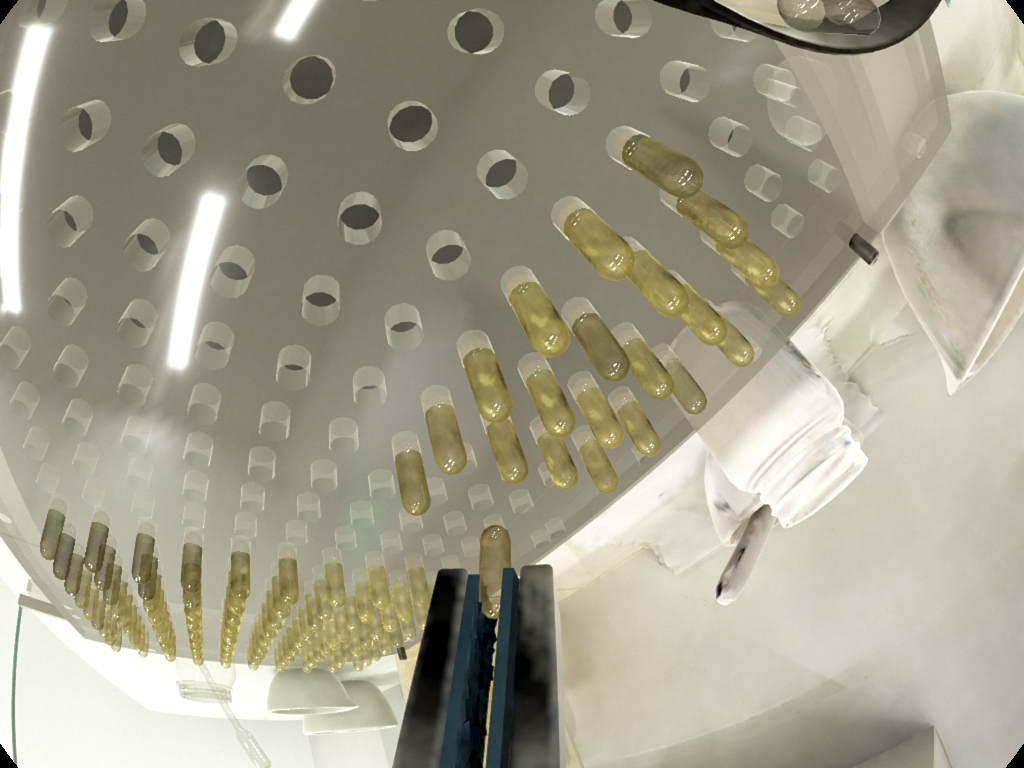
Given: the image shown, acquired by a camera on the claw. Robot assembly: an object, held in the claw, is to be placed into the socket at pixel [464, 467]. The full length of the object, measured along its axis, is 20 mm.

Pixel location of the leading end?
(495, 526)
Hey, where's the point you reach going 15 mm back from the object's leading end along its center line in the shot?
(495, 596)
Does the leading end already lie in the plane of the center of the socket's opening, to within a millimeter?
no
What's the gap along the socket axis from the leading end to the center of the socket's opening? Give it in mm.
21 mm
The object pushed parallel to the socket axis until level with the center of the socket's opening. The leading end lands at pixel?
(470, 446)
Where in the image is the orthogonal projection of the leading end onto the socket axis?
(487, 544)
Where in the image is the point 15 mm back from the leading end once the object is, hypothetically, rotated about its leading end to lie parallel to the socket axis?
(517, 593)
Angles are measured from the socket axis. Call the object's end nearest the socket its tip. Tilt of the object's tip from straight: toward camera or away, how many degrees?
Away, 2.5°
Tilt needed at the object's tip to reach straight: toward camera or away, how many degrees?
Toward, 2.5°
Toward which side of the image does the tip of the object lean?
Right
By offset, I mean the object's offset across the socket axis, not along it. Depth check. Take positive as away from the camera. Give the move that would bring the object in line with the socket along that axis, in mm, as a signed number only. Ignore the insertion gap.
+8
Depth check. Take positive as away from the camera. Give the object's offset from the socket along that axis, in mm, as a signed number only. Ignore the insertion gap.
-8
